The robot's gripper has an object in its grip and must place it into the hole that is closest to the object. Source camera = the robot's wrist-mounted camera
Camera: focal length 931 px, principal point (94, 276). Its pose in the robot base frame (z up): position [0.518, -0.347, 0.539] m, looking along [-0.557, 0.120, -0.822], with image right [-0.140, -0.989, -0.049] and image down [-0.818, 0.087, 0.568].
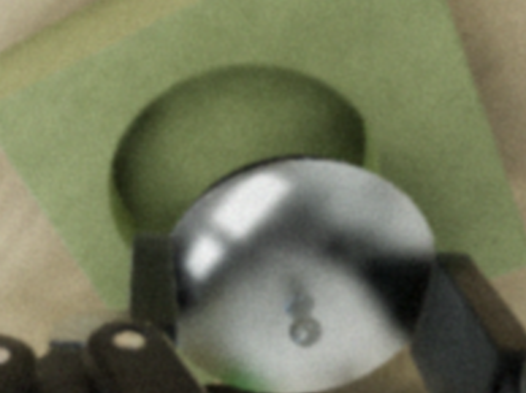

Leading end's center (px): (289, 264)
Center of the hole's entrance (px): (241, 191)
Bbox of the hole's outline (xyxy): [108, 63, 379, 298]
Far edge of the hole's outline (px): (263, 296)
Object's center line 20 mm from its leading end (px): (304, 325)
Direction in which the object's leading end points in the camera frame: [0.05, -0.53, 0.85]
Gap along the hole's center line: 20 mm
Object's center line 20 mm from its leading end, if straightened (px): (303, 329)
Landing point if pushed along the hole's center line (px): (277, 210)
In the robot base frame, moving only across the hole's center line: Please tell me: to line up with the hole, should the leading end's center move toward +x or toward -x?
+x
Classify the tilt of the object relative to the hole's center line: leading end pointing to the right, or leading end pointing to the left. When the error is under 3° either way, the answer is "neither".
neither
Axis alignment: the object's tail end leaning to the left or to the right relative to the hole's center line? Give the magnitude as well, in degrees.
Right, 1°
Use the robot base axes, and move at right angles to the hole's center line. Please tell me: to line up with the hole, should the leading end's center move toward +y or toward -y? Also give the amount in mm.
+y, 7 mm
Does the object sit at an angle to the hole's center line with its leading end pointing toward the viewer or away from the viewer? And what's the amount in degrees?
Away, 2°
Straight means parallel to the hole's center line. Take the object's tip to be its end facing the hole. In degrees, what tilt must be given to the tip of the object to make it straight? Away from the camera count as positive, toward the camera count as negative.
-2°
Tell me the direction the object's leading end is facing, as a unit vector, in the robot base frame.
[-0.04, 0.01, -1.00]
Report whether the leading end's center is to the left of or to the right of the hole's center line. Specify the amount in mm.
Right, 6 mm
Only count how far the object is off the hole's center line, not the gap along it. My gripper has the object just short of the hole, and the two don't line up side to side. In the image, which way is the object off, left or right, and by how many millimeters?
Right, 6 mm
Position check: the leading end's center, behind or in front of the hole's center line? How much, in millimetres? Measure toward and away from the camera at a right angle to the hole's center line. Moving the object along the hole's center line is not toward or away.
Behind, 6 mm
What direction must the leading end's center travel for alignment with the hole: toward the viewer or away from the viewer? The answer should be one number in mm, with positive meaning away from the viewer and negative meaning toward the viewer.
-6
